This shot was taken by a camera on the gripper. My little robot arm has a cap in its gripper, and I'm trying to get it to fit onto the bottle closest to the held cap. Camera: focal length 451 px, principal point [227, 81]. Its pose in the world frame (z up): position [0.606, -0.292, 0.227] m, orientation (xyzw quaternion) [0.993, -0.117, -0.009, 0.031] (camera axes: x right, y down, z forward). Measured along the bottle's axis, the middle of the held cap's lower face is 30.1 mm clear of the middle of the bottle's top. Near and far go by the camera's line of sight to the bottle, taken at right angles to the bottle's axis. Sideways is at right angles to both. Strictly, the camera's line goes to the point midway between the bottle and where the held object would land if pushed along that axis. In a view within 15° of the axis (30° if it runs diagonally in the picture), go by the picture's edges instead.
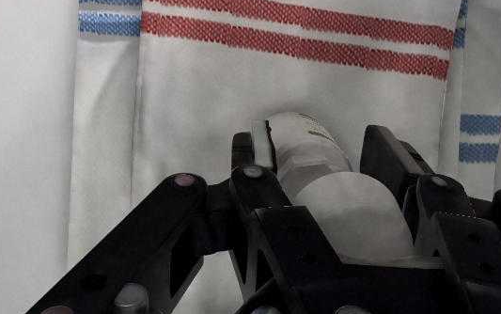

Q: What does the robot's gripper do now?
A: Tilt the cap's back end 4° right and 6° closer to the camera, pivoting on its leading end. Move the cap 2.7 mm left. Then guide it straight on.
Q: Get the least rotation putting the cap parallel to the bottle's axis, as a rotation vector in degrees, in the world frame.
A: [-7, 2, 0]
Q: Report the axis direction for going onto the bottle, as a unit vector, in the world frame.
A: [0.00, 0.00, -1.00]
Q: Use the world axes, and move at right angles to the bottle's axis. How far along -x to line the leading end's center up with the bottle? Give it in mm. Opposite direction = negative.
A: 2.6
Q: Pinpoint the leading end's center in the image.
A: [342, 229]
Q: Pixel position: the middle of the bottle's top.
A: [313, 198]
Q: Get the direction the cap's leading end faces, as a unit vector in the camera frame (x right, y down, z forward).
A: [0.01, -0.19, 0.98]
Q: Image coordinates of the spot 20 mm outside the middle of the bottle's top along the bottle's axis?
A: [325, 220]
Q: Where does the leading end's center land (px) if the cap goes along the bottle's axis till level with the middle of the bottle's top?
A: [320, 195]
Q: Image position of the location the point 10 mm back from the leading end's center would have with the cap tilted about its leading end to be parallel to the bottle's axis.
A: [351, 244]
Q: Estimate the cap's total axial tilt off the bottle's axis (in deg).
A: 7°
